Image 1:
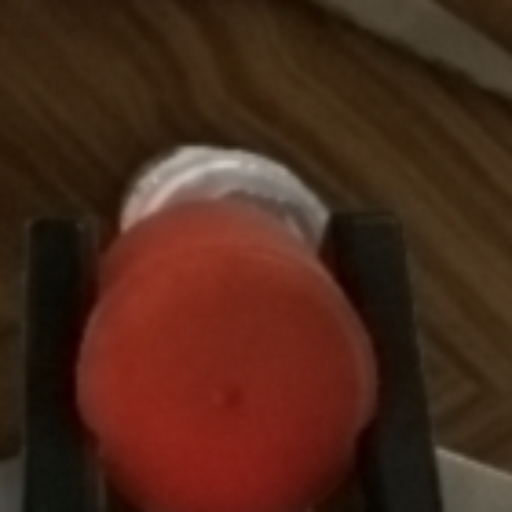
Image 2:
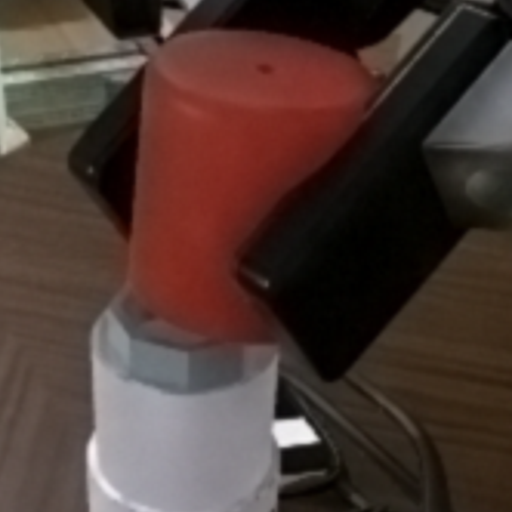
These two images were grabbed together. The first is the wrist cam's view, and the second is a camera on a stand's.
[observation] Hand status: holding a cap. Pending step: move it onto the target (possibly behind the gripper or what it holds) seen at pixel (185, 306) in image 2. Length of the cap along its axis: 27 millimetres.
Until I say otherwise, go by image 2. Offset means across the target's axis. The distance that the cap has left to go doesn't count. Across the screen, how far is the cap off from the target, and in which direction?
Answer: 6 mm to the right
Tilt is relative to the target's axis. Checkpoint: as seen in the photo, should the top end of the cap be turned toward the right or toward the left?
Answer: left
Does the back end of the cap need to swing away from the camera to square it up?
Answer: No
